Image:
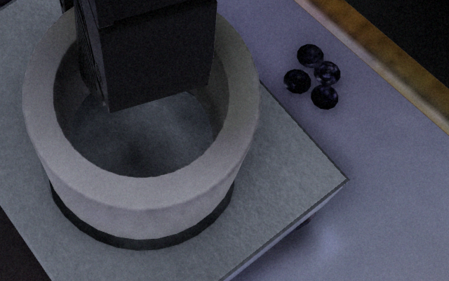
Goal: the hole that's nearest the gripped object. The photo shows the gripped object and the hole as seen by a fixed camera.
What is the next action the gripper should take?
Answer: It's lined up and straight, so push it straight in.
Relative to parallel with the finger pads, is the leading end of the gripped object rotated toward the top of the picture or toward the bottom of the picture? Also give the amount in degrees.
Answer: 0 deg
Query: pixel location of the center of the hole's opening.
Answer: [141, 147]
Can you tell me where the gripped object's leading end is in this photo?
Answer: [140, 139]
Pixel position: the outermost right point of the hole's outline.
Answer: [243, 147]
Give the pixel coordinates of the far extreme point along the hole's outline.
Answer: [140, 54]
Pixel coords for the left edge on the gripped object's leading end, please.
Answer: [42, 140]
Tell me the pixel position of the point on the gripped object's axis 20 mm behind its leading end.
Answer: [140, 120]
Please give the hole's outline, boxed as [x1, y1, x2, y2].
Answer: [40, 54, 243, 250]
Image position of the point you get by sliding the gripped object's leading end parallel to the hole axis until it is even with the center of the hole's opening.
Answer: [140, 146]
